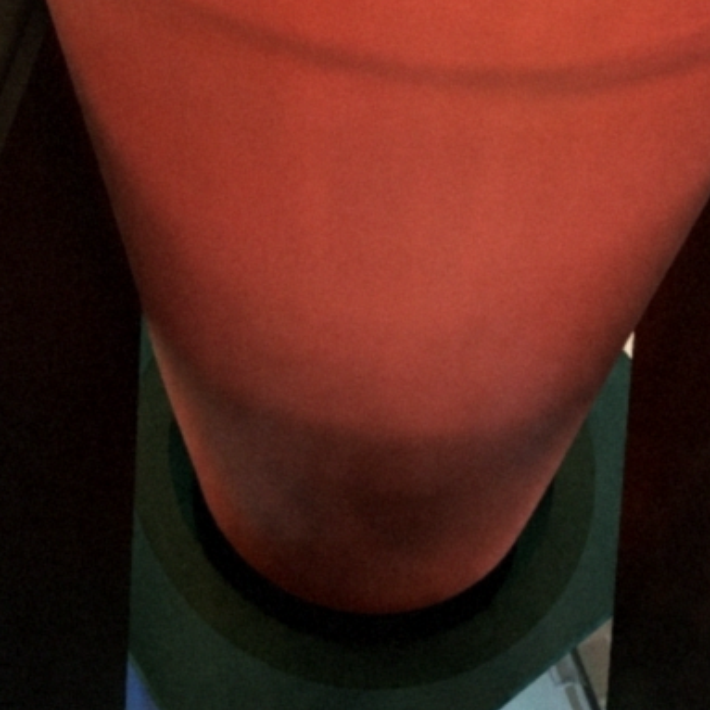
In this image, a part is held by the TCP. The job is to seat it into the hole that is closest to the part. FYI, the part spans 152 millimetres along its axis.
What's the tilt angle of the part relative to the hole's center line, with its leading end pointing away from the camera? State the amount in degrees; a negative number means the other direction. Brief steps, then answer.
If it were straight, the part would be seen about 17° from end-on
It's seen about 22° from end-on
Its rear end leans 22 - 17 = 5° farther from the camera, so its leading end points closer to the camera
Final answer: -5
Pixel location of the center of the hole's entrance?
[362, 449]
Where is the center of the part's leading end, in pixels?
[366, 445]
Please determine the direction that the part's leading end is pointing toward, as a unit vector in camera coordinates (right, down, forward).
[-0.06, 0.47, 0.88]
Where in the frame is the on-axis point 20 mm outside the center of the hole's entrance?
[369, 388]
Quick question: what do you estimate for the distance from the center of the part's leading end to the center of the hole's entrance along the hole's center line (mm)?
1.7 mm
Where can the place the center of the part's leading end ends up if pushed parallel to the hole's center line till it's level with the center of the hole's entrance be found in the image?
[366, 449]
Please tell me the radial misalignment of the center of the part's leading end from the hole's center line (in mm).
0.4 mm
